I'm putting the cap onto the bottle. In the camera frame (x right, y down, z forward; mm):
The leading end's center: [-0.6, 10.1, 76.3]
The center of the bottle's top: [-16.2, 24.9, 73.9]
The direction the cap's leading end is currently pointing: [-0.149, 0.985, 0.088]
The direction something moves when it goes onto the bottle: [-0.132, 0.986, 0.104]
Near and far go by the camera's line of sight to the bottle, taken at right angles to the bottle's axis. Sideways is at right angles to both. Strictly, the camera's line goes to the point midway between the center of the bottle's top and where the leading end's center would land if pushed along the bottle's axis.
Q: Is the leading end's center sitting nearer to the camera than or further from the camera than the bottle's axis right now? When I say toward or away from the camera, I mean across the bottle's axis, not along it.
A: Further
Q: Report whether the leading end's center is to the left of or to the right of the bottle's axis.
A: Right
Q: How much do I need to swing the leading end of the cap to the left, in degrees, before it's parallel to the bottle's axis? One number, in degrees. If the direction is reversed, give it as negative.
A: -1
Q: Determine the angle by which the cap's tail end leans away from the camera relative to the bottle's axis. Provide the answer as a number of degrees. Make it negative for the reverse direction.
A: +1
